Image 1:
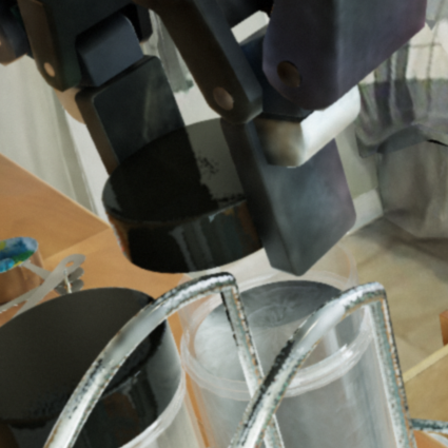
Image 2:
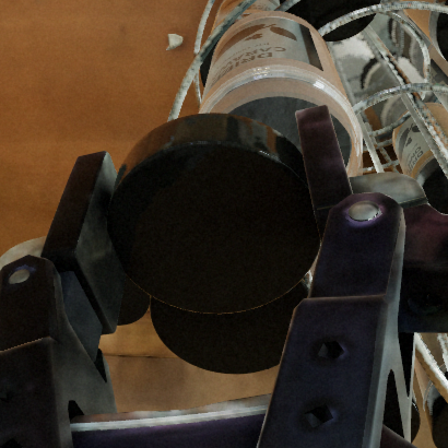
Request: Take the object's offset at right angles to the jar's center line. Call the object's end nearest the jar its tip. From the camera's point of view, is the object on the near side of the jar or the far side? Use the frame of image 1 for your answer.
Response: The far side.
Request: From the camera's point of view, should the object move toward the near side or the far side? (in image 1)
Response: Toward the near side.
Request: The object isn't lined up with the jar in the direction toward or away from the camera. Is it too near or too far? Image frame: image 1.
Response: Too far
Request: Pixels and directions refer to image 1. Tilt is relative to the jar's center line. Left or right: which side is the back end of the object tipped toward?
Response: Left
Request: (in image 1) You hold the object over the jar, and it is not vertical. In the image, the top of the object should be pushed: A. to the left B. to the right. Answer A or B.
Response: B
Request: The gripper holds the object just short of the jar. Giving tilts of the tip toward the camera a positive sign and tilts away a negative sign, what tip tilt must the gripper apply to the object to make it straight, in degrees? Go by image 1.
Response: +5°
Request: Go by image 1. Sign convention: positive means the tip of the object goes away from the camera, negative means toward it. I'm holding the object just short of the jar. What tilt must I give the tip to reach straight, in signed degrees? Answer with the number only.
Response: -5
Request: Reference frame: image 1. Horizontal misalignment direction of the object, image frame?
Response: left
